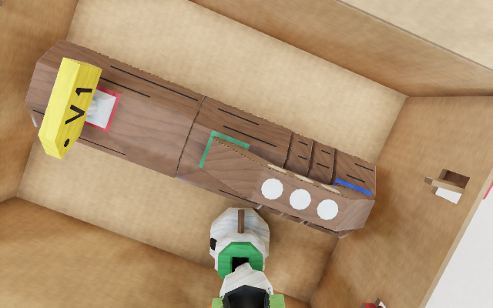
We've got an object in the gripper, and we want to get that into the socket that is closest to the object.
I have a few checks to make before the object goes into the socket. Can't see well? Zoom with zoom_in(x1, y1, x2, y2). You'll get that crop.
zoom_in(190, 208, 290, 308)
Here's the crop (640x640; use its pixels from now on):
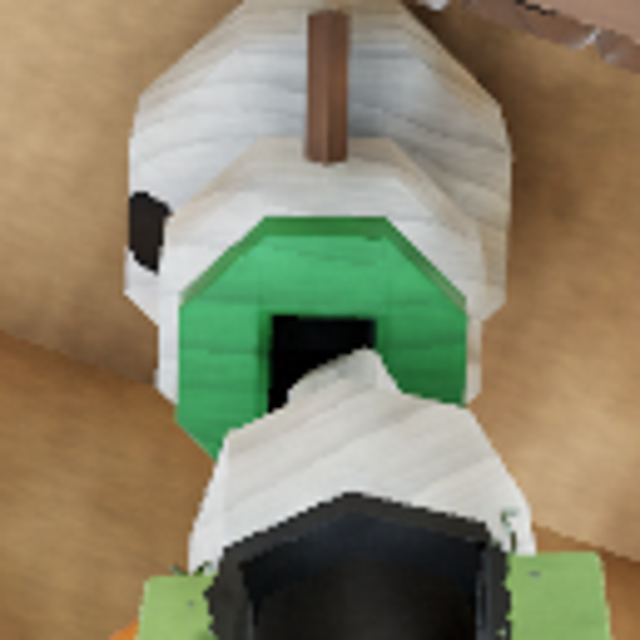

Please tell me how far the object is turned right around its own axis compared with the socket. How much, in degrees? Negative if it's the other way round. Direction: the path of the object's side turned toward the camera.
-30.2

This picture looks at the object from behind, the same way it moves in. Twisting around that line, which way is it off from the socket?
Counterclockwise.

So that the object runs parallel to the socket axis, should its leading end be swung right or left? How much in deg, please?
right, 0.1 degrees

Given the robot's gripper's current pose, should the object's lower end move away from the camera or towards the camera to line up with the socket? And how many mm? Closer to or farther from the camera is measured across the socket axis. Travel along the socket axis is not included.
away, 1 mm

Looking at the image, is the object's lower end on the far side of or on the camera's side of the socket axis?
camera's side

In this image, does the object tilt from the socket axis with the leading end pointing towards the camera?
yes

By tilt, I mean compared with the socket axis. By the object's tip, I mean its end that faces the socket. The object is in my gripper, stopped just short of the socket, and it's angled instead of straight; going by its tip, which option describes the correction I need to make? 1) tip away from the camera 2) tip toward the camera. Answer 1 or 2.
1

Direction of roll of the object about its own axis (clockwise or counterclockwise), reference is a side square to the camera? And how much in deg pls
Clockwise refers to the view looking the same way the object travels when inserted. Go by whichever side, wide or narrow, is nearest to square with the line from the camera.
counterclockwise, 25.3 degrees

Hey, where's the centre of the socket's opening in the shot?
x=322, y=371

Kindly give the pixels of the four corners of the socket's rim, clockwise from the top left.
x=263, y=314, x=384, y=317, x=379, y=428, x=260, y=425

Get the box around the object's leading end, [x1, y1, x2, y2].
[298, 336, 405, 427]

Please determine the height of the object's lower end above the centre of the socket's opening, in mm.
4 mm

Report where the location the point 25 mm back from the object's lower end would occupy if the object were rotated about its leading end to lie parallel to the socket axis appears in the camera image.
x=361, y=550

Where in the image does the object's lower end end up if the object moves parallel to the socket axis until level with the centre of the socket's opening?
x=351, y=361

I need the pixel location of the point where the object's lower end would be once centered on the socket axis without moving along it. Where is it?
x=322, y=392

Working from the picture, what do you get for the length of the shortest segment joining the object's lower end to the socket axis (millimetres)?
3 mm
